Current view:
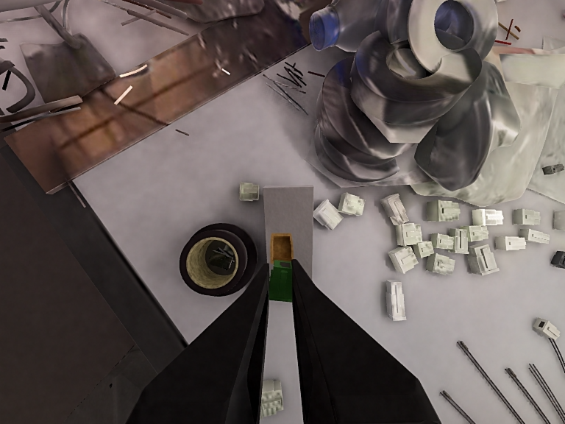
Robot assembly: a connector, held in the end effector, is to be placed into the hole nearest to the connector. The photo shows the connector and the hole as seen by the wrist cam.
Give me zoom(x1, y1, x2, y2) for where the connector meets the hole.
zoom(230, 220, 330, 320)
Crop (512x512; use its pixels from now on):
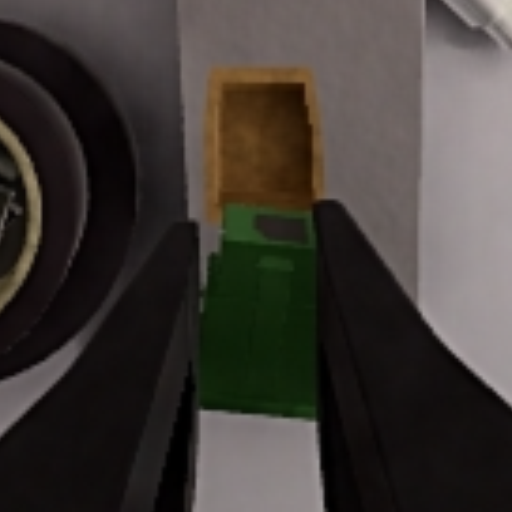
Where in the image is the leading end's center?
[265, 284]
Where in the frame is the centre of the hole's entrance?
[262, 147]
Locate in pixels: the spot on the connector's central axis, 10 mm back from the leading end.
[266, 340]
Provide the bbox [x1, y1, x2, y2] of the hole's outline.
[214, 81, 314, 211]
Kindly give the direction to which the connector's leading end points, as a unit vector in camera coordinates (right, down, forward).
[-0.01, -0.28, 0.96]
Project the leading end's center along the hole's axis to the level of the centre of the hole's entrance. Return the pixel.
[283, 147]
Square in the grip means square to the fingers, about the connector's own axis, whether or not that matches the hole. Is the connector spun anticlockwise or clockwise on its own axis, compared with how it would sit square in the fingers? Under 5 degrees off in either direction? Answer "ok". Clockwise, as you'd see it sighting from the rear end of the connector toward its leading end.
clockwise
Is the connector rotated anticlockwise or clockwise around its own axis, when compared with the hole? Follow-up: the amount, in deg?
9 degrees clockwise
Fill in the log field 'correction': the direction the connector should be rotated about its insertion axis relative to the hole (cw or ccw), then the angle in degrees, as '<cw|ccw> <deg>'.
ccw 9
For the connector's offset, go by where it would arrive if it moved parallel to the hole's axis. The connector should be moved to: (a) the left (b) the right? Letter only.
a
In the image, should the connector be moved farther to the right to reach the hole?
No
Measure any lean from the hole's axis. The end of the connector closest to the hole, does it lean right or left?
It leans left.
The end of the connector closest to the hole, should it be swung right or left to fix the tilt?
It should be swung right.
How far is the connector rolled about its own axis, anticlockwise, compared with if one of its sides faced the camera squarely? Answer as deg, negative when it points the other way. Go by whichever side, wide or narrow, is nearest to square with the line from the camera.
-8
